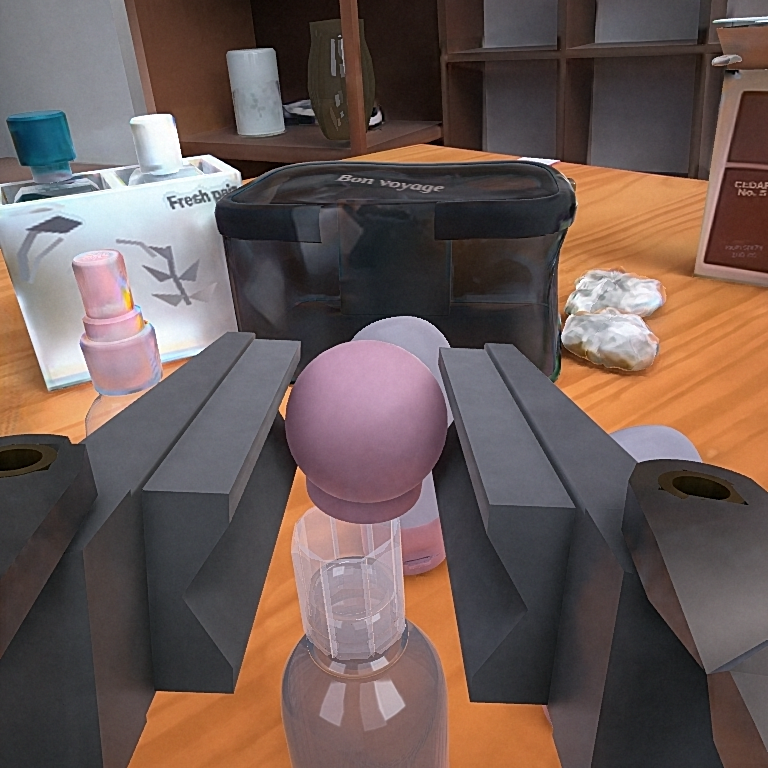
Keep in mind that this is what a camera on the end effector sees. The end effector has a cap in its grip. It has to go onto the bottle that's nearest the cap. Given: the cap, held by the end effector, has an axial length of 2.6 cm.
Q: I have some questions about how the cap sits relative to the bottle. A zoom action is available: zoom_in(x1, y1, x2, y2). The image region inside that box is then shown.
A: zoom_in(170, 300, 500, 630)
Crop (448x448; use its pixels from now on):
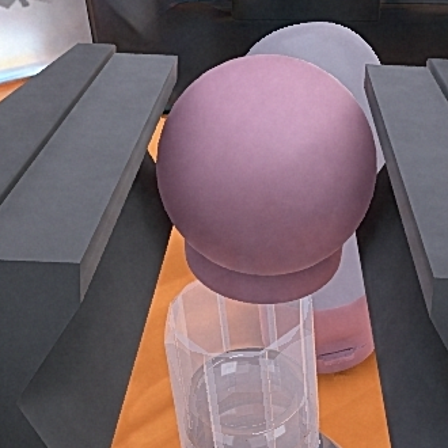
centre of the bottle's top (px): [238, 309]
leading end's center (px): [263, 249]
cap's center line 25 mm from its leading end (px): [270, 74]
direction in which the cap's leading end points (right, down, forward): [-0.05, 0.84, 0.54]
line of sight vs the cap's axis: 49°
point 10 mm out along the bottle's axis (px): [231, 241]
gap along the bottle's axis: 4.9 mm
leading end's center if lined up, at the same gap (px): [234, 276]
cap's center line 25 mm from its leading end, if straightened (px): [246, 66]
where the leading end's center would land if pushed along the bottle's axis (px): [266, 281]

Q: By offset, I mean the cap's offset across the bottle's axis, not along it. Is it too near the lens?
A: No

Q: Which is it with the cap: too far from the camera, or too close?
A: Too far from the camera, 4.7 mm.

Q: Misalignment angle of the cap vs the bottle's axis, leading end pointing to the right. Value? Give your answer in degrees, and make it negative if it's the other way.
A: -6
